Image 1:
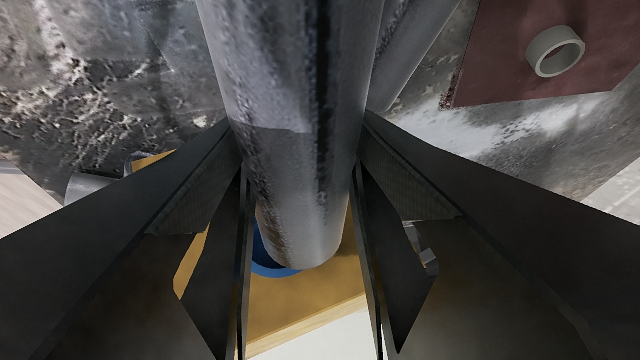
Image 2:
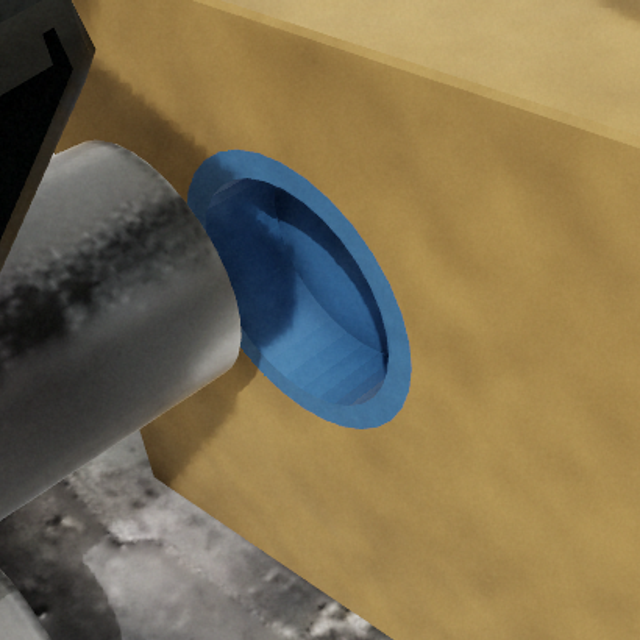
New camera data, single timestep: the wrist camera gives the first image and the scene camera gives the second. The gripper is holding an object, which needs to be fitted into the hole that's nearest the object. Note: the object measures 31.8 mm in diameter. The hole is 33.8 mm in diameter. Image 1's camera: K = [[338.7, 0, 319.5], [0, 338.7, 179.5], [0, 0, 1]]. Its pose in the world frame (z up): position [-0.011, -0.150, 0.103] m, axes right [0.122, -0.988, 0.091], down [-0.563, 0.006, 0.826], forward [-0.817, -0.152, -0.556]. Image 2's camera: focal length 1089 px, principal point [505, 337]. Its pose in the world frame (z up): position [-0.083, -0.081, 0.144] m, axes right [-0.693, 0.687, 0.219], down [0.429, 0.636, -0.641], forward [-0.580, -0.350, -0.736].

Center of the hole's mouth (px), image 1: [278, 231]
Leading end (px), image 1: [302, 231]
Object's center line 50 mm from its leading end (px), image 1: [298, 152]
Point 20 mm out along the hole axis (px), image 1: [274, 209]
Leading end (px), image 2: [153, 262]
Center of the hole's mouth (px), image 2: [293, 296]
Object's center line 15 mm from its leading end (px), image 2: [44, 321]
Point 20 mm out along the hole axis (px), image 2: [171, 375]
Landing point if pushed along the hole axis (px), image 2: [241, 212]
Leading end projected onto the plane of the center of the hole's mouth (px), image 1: [303, 245]
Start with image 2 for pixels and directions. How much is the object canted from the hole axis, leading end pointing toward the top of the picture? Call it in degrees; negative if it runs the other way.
-0.5
